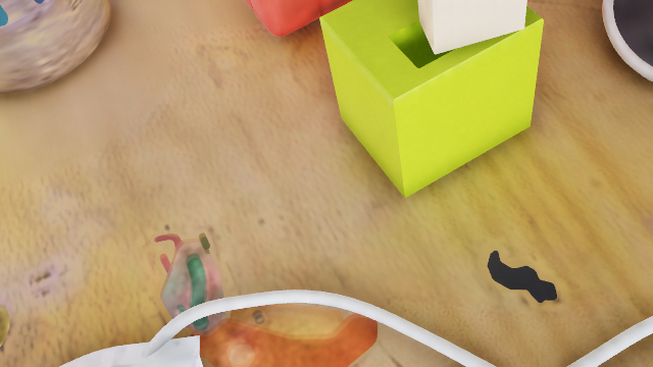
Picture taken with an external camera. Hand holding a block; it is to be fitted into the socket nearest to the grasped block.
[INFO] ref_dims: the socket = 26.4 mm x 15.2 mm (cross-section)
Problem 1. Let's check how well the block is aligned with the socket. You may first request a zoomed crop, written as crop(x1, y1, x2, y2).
crop(250, 0, 580, 330)
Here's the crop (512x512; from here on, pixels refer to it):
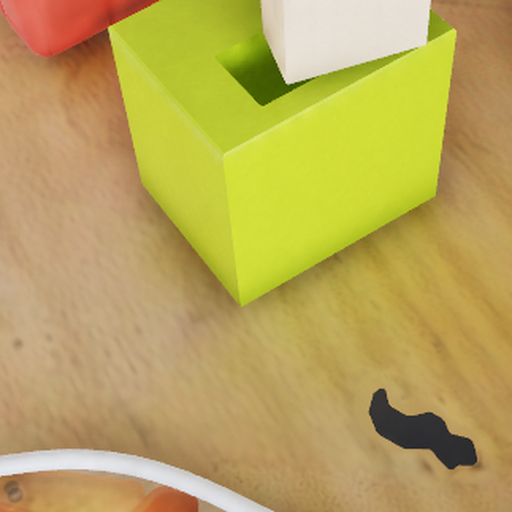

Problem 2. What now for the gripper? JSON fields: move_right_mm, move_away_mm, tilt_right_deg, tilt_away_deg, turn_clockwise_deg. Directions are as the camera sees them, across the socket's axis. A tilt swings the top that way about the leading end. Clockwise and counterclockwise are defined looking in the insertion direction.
{"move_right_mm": -7.2, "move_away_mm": -1.1, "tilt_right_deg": 0, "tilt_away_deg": 1, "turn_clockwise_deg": -17}

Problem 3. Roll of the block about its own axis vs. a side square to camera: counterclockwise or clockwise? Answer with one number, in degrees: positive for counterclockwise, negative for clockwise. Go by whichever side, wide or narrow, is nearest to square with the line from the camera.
20

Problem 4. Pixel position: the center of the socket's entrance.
(300,47)

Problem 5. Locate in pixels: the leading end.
(343,39)

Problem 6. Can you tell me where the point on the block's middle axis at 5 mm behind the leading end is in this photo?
(343,17)

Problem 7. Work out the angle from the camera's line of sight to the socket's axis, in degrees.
46°

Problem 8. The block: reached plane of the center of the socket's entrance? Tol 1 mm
yes

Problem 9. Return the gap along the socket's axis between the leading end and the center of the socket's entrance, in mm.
0.5 mm

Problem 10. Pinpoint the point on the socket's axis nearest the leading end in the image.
(300,45)

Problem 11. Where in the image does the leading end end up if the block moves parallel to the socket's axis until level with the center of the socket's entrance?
(343,41)
